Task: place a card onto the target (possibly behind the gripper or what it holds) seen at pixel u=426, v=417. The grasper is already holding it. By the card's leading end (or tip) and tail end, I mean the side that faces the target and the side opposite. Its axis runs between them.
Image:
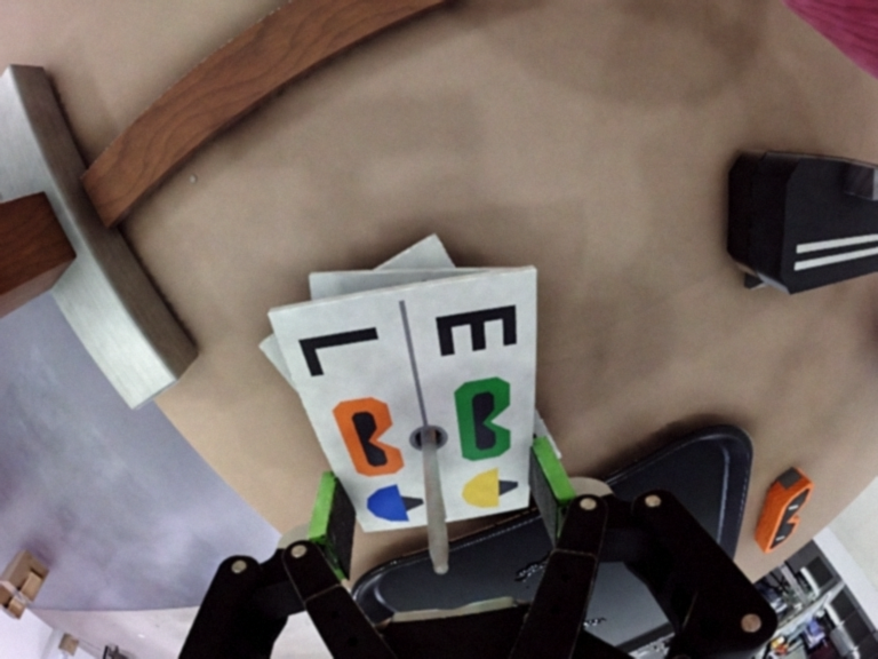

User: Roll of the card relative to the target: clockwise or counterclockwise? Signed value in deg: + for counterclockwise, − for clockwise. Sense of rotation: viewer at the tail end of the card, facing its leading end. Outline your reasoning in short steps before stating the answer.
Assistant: Across its leading end, its midline runs from (325, 445) to (531, 413)
Matched to the target, that would run from (322, 436) to (530, 423)
So it's rolled about 8° counterclockwise
Answer: 8
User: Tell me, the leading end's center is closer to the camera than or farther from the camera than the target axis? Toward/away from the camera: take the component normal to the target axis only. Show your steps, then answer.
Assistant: Leading end at (427, 432), target at (426, 417)
Gap along the axis ≈ 12.2 mm
Pushed straight on, it lands at (425, 410)
Its miss has a component of 6.4 px closer to the camera
Scale that way ≈ 2.19 px/mm
Offset = 6.4 / 2.19 = 2.9 mm
Answer: Closer
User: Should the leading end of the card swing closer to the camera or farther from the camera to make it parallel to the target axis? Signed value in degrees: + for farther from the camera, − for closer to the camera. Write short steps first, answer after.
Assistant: If it were straight, the card would be seen about 39° from end-on
It's seen about 46° from end-on
Its tail end leans 46 - 39 = 7° farther from the camera, so its leading end points closer to the camera
Answer: 7
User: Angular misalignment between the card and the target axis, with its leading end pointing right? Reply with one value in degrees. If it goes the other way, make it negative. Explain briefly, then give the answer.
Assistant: Leading end at (427, 432)
10 mm back along its center line: (430, 454)
If it were straight, that would be at (429, 451)
The difference has a component of 0.8 px right
At about 3.14 px/mm, that's 0.8 / 3.14 = 0.3 mm
Its tail end leans asin(0.3 / 10) = 2° that way, so its leading end points left
Answer: -2
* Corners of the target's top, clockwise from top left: (307, 274), (538, 268), (508, 507), (348, 515)
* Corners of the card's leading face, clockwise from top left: (270, 307), (533, 264), (526, 500), (364, 526)
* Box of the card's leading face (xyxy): [270, 264, 533, 526]
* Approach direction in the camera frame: [-0.08, -0.42, 0.91]
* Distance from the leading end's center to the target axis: 2.9 mm
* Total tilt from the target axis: 7 degrees
